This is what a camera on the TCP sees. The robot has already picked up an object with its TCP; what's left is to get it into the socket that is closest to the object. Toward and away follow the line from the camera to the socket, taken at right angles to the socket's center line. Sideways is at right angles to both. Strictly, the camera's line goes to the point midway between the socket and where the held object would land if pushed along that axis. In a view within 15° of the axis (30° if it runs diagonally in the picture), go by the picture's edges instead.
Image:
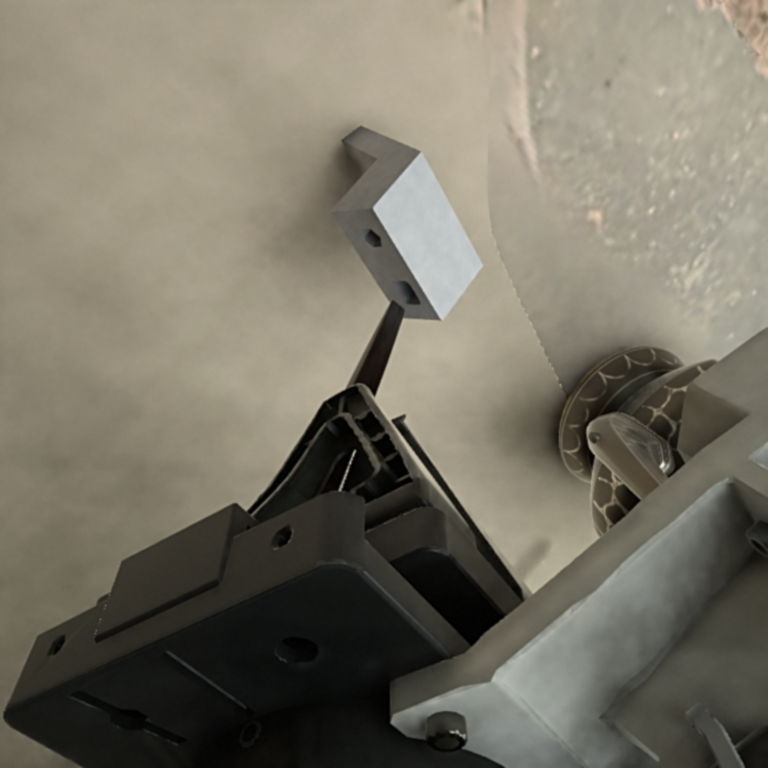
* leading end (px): (398, 305)
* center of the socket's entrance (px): (406, 292)
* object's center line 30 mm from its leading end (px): (367, 376)
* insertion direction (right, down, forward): [0.55, -0.73, 0.41]
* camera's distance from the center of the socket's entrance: 23.6 cm
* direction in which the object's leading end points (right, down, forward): [0.31, -0.75, 0.59]
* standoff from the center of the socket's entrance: 3.6 mm
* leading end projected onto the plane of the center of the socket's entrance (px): (404, 297)
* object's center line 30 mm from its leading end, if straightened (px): (344, 374)

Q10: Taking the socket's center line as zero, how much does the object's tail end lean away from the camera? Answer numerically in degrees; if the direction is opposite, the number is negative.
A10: -13

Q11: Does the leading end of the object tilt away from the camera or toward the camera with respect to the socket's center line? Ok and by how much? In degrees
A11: away, 13°

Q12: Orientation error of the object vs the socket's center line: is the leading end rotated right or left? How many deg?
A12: left, 11°

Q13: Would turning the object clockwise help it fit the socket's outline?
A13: Yes.

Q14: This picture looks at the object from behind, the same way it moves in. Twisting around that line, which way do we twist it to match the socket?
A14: Clockwise.

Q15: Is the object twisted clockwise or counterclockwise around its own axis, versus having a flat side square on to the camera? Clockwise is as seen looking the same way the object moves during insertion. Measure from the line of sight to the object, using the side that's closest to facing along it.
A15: clockwise

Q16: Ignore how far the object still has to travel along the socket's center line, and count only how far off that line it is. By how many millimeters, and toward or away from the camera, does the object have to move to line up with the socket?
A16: 2.8 mm toward the camera.

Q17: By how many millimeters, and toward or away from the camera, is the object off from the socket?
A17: 2.8 mm away from the camera.
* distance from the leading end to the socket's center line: 2.8 mm
